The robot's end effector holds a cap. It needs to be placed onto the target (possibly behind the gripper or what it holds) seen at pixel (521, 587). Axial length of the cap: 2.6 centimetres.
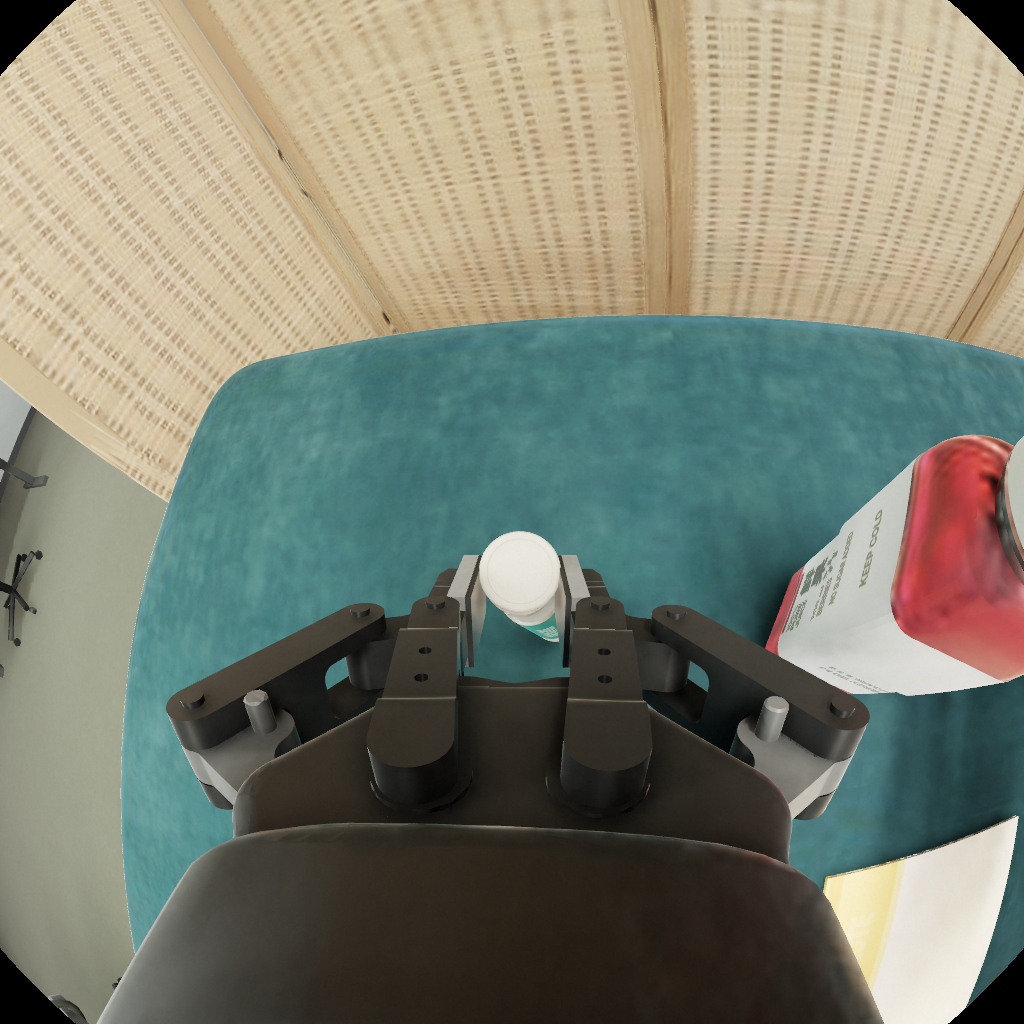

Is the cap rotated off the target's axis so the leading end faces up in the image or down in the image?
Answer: up
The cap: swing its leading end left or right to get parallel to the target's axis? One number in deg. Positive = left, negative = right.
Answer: -13
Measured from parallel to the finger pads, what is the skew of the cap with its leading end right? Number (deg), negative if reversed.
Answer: -1
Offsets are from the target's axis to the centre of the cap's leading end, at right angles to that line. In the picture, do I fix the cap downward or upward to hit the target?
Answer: Fix it downward in the picture.
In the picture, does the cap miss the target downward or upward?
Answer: It misses upward in the picture.
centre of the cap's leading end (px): (519, 580)
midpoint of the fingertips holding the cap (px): (520, 589)
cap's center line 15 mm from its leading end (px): (519, 575)
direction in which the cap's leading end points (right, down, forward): [0.02, 0.26, 0.97]
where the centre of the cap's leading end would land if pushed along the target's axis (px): (522, 582)
